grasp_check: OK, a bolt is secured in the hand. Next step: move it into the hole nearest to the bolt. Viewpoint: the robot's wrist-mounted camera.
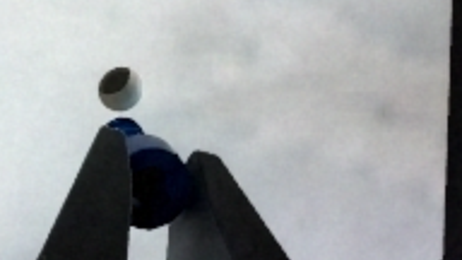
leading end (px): (120, 138)
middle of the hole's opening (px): (121, 89)
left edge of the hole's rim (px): (99, 90)
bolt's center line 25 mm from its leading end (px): (145, 180)
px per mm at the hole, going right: 4.9
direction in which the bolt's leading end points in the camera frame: [-0.23, -0.04, 0.97]
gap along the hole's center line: 17 mm
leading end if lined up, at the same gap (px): (138, 111)

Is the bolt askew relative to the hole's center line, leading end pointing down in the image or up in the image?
down

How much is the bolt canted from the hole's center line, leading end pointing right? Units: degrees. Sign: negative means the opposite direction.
1

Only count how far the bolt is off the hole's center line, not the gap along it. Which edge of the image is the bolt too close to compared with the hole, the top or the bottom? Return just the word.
bottom

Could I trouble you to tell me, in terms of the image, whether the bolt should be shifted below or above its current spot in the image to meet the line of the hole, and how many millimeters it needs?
Above, 5 mm

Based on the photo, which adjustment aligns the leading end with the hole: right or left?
right

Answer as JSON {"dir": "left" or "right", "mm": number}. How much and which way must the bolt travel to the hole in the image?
{"dir": "right", "mm": 3}
